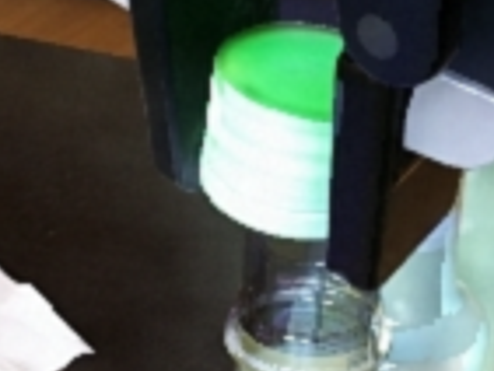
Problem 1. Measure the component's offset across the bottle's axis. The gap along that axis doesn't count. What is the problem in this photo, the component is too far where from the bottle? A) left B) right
A
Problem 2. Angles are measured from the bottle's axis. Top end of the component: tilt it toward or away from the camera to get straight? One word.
away
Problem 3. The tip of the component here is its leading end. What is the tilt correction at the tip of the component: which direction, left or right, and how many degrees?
Right, 6.4°
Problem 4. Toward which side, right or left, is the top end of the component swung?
right
